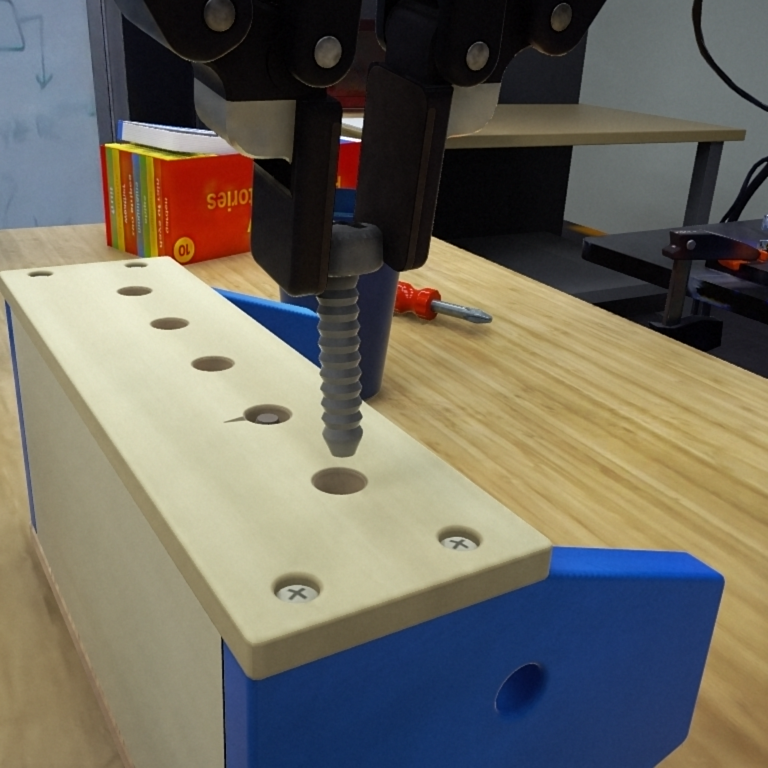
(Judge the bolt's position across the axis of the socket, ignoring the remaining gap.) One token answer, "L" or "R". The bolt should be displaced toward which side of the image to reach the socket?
L

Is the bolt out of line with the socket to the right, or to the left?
right

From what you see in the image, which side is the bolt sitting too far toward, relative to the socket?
The right

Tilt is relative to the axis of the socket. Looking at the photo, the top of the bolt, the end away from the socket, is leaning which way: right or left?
left

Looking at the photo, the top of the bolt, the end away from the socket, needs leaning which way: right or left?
right

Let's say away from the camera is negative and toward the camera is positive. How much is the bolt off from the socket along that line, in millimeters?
+5.2 mm

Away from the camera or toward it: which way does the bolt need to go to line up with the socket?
away

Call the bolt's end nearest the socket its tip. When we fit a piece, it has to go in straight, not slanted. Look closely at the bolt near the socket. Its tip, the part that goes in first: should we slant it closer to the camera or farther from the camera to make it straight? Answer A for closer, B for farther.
B

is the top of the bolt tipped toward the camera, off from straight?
no

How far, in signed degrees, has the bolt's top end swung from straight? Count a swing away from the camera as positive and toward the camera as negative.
+6°
